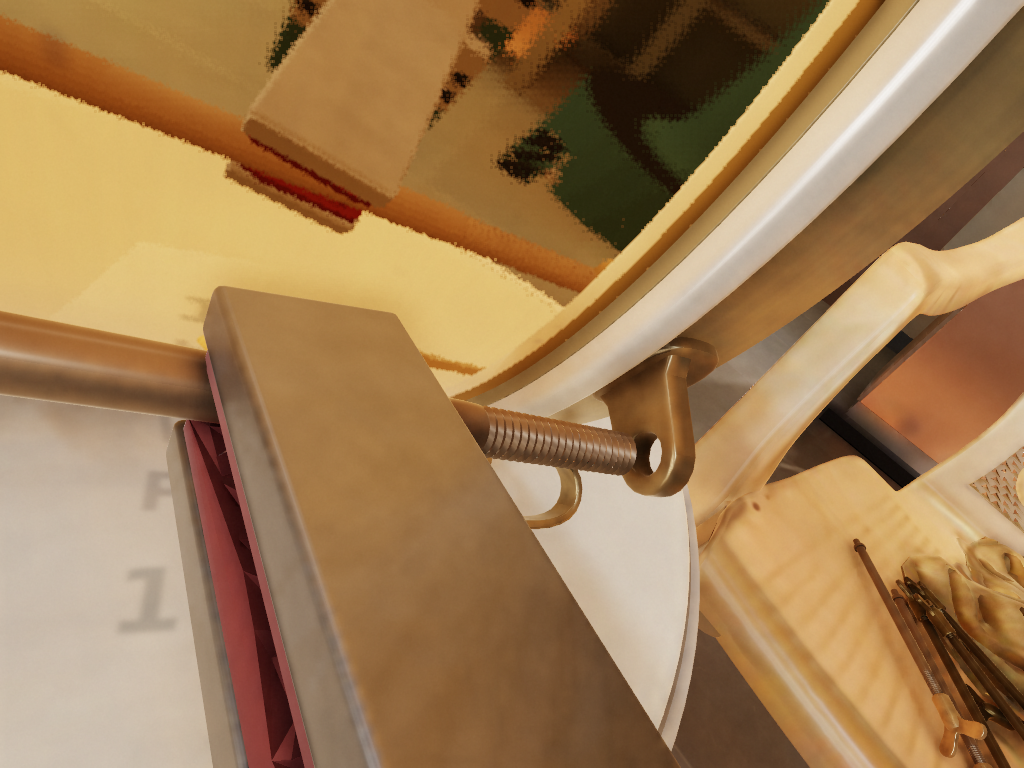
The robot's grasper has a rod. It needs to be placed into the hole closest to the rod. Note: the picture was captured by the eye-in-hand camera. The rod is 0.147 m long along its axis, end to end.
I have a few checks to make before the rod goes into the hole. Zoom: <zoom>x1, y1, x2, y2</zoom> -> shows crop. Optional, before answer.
<zoom>360, 290, 690, 620</zoom>
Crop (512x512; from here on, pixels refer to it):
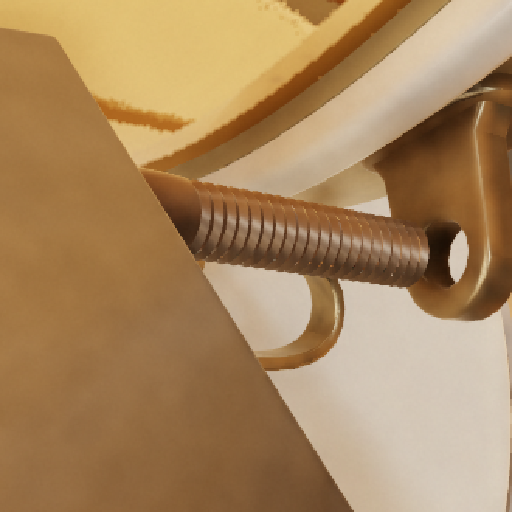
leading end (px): [409, 255]
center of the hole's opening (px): [440, 253]
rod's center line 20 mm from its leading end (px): [237, 226]
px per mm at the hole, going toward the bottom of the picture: 10.4
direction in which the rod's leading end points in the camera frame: [0.81, 0.18, 0.55]
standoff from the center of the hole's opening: 3.4 mm
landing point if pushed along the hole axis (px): [437, 259]
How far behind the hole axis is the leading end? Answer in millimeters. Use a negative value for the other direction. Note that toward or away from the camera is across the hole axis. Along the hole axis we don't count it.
0.3
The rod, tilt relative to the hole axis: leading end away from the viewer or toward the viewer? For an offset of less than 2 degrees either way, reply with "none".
away
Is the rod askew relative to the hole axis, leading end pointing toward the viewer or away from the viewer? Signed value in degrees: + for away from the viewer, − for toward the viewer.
6
